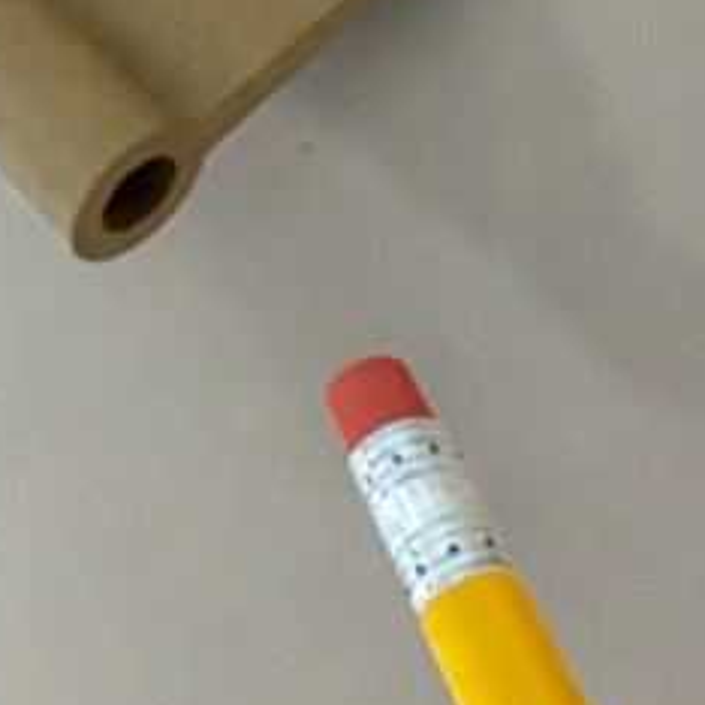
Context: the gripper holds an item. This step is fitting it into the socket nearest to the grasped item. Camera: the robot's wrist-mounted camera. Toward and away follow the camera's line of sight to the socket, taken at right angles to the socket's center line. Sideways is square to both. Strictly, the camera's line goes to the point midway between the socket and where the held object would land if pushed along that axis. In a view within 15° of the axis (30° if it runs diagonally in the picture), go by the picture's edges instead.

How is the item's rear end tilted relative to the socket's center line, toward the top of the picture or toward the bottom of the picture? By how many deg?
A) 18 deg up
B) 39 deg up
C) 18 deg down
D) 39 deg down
C
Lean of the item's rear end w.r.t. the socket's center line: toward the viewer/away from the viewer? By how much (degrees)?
Toward, 18 deg
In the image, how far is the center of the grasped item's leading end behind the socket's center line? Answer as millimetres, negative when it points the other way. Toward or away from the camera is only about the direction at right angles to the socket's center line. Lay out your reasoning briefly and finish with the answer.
Leading end at (364, 381), socket at (139, 194)
Gap along the axis ≈ 28.7 mm
Pushed straight in, it lands at (118, 148)
Its miss has a component of 47.6 px toward the viewer
Scale that way ≈ 5.39 px/mm
Offset = 47.6 / 5.39 = 8.8 mm
Answer: -8.8
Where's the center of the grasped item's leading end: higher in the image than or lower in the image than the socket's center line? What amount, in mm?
Higher, 1.7 mm
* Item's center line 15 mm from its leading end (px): (449, 556)
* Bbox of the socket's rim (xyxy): [101, 155, 176, 233]
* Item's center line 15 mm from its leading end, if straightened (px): (521, 529)
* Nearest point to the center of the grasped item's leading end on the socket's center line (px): (372, 418)
